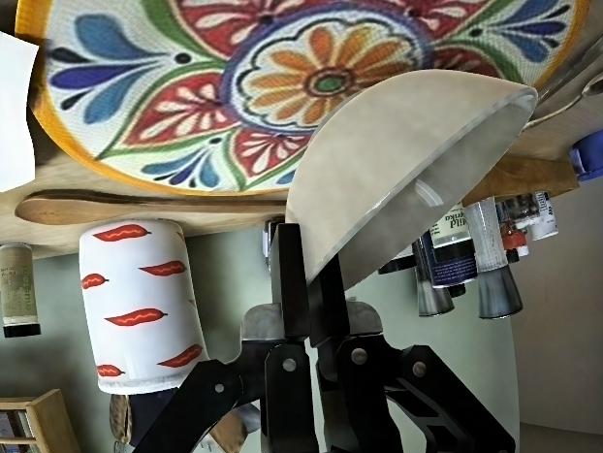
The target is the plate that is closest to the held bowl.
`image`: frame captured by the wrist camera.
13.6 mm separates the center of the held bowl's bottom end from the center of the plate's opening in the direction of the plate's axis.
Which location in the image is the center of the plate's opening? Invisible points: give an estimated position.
(330, 102)
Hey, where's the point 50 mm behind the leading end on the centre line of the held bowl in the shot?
(421, 208)
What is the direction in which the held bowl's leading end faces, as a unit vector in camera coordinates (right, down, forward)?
[-0.57, -0.77, 0.30]
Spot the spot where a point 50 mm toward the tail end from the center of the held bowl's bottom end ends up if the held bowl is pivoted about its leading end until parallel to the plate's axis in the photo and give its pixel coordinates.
(379, 230)
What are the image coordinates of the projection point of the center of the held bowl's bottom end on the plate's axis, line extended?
(337, 126)
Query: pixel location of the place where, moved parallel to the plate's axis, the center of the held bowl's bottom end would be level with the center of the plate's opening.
(346, 110)
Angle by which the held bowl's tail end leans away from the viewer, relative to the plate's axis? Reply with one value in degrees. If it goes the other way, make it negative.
-5
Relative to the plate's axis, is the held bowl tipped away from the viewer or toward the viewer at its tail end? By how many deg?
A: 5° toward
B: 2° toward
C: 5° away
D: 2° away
A
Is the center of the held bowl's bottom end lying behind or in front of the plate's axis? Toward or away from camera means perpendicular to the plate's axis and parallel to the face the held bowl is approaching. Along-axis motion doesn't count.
behind
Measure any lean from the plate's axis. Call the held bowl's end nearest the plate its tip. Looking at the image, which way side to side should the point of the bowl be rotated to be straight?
Right
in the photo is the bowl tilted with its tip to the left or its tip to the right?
left
